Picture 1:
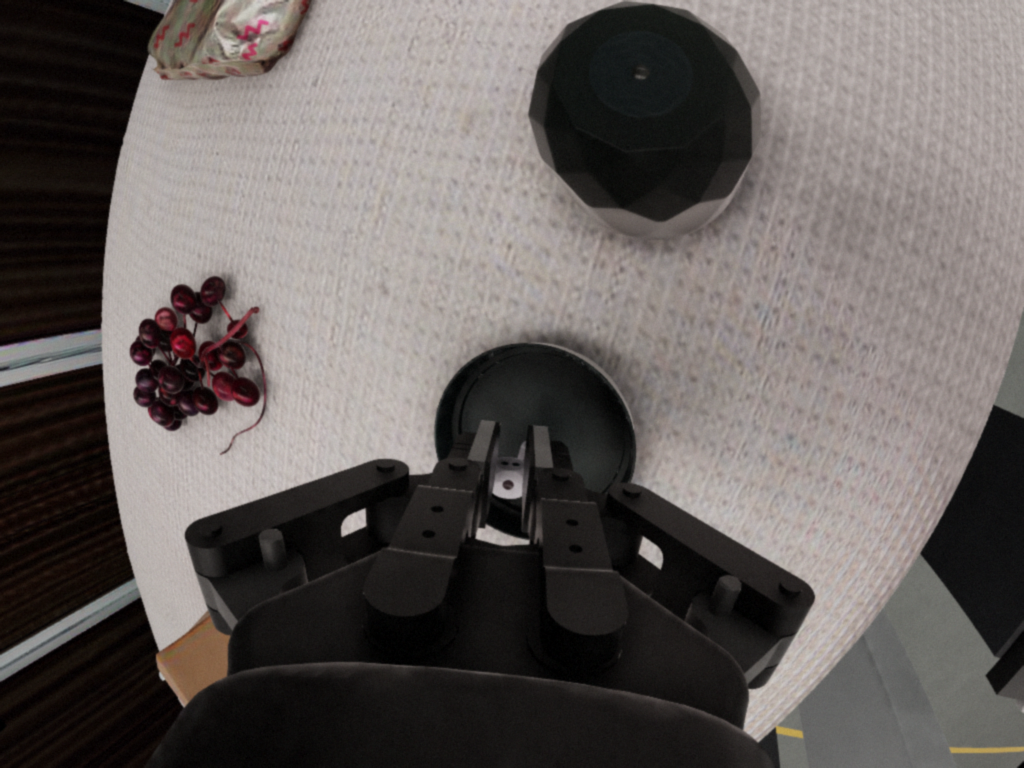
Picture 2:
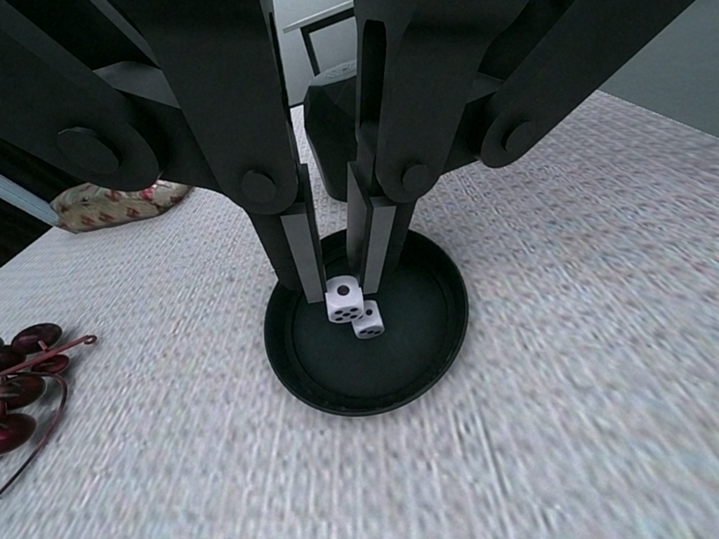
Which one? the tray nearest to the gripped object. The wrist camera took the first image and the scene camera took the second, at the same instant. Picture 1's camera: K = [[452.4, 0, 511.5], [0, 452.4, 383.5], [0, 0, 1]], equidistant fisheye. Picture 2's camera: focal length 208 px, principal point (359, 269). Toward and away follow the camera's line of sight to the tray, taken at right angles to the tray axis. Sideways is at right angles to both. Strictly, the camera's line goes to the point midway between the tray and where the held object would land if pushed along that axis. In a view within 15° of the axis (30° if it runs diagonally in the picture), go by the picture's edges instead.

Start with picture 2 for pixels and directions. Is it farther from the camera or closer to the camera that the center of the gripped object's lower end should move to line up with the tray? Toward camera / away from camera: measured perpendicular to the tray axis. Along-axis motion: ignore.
Farther

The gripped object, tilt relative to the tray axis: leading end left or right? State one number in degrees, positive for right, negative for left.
-15

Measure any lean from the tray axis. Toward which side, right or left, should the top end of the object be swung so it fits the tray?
left

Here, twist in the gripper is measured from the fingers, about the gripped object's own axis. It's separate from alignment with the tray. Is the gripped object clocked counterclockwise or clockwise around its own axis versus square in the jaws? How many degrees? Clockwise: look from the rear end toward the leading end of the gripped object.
0 degrees

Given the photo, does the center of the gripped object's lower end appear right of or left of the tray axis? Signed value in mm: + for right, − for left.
-7

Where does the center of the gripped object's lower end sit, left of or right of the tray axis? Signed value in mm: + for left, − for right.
7
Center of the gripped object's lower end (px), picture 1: (509, 470)
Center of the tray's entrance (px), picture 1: (528, 449)
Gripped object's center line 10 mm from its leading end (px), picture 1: (508, 483)
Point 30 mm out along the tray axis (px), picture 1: (502, 480)
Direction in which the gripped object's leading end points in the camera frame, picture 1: [0.04, -0.28, 0.96]
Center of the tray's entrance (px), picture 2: (356, 293)
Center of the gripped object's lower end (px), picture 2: (343, 307)
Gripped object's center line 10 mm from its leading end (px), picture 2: (343, 292)
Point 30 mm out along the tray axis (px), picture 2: (331, 242)
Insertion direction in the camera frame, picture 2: [0.23, 0.58, 0.78]
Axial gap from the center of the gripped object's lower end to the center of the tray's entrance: 6 mm
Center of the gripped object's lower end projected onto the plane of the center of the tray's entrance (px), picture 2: (348, 313)
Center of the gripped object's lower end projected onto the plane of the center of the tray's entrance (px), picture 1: (514, 465)

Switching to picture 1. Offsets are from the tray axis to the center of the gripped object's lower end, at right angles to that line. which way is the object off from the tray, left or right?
left

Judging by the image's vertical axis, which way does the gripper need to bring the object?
Up

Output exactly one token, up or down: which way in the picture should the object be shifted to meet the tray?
up
